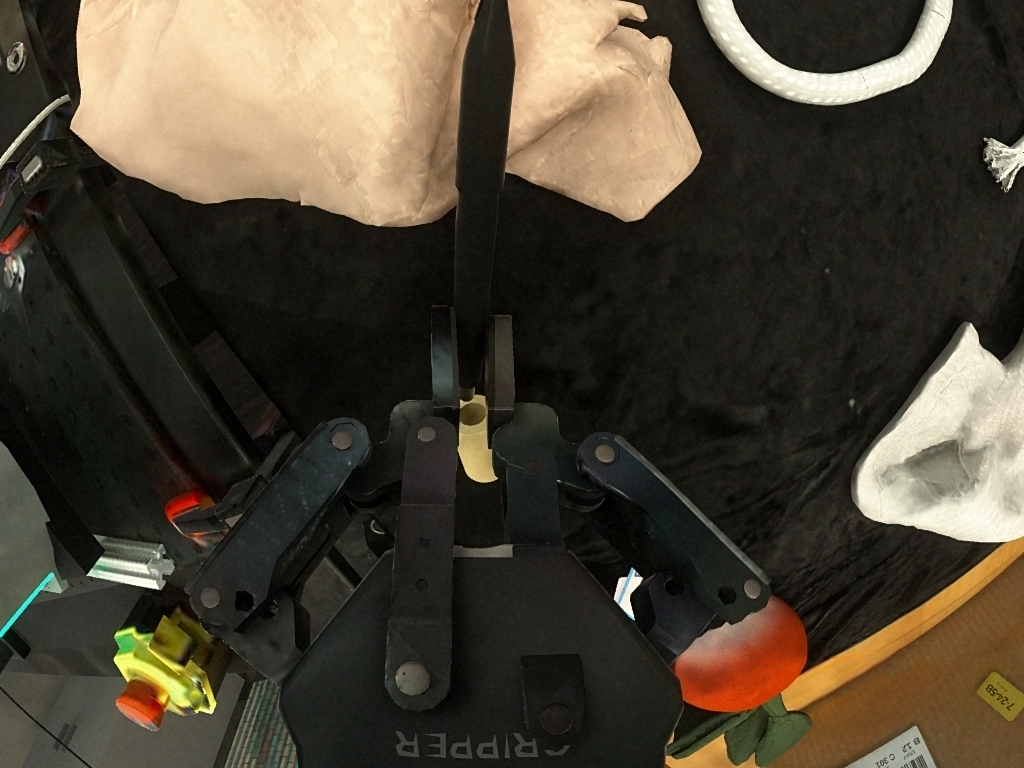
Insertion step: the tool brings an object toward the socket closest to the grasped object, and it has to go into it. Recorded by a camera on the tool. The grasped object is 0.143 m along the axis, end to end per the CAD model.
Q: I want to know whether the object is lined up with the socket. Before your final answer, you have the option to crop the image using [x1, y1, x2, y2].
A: [400, 320, 560, 480]
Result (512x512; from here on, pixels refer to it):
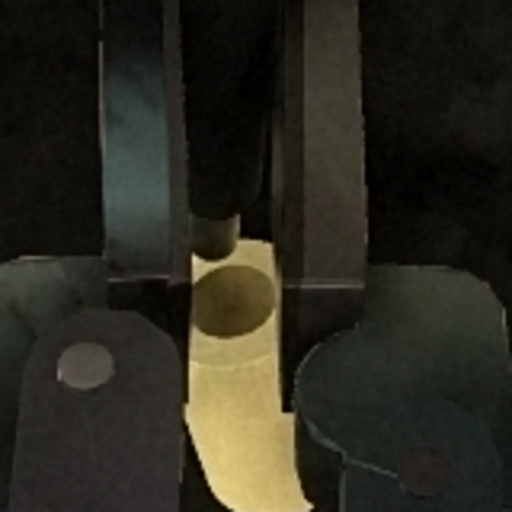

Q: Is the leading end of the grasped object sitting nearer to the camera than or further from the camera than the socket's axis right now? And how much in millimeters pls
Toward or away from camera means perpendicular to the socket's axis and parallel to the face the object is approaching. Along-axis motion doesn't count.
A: nearer, 1 mm

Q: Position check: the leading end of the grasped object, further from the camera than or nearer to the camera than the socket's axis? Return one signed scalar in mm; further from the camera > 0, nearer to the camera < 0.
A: -1

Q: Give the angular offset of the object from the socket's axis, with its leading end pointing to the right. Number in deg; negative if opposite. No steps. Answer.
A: -9

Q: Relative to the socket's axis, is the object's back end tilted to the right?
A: yes

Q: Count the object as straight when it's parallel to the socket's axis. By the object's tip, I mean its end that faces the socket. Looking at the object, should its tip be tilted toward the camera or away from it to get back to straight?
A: toward

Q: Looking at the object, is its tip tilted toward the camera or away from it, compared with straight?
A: away

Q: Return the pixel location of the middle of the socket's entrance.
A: [231, 300]

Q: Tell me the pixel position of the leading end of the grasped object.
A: [211, 238]

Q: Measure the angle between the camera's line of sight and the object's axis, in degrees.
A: 30 deg

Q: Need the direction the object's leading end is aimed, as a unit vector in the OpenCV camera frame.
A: [-0.10, 0.51, 0.85]

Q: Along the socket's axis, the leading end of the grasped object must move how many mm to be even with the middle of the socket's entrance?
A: 12 mm

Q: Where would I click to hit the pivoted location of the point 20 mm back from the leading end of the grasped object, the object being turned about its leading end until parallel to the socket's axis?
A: [176, 115]

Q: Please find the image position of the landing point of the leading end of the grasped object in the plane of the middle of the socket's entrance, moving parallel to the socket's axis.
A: [231, 304]
